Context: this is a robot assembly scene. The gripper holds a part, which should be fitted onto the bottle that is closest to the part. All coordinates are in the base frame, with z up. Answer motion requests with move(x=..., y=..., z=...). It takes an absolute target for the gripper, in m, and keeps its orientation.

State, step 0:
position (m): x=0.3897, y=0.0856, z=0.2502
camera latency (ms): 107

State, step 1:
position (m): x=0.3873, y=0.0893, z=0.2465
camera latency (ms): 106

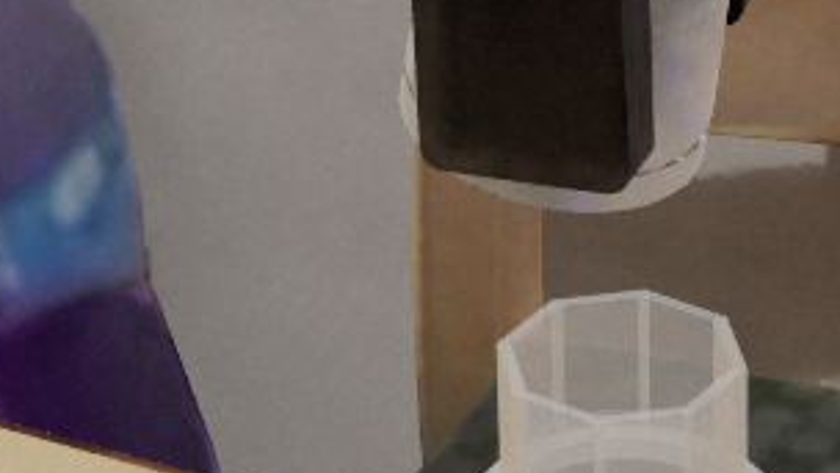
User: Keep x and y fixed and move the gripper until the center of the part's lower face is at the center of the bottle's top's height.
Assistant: move(x=0.3873, y=0.0893, z=0.2201)
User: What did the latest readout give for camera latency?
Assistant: 106 ms
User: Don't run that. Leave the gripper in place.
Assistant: move(x=0.3873, y=0.0893, z=0.2465)
